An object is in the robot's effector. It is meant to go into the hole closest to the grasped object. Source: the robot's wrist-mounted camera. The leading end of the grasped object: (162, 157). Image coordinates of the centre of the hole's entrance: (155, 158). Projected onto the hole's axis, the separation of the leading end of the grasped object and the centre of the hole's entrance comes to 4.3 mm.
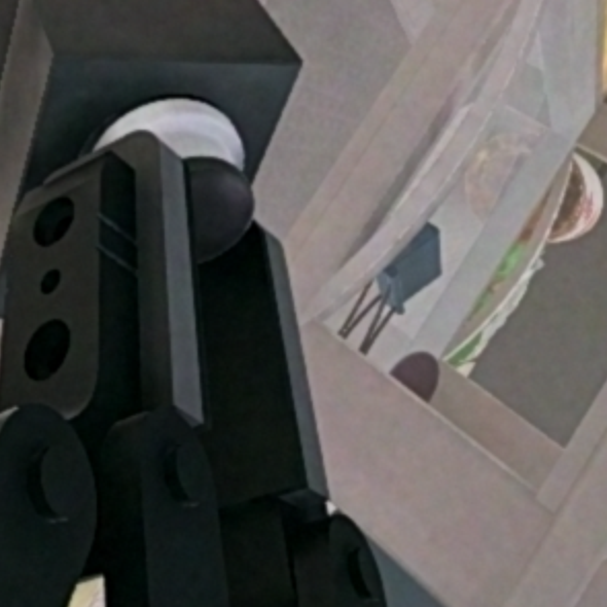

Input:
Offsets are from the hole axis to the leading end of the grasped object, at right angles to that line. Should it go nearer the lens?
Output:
No
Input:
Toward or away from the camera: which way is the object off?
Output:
Toward the camera
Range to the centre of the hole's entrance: 14.6 cm
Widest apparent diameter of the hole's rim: 166 px
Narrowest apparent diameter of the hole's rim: 113 px
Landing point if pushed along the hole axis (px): (153, 138)
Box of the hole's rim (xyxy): [75, 93, 232, 218]
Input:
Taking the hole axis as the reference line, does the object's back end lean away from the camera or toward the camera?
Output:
Toward
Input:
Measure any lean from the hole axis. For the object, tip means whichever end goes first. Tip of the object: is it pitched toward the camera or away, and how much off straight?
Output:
Away, 3.8°
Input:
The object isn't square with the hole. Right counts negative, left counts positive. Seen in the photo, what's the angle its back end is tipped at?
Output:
2.4°
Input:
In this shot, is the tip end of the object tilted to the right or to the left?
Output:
It's tilted to the right.
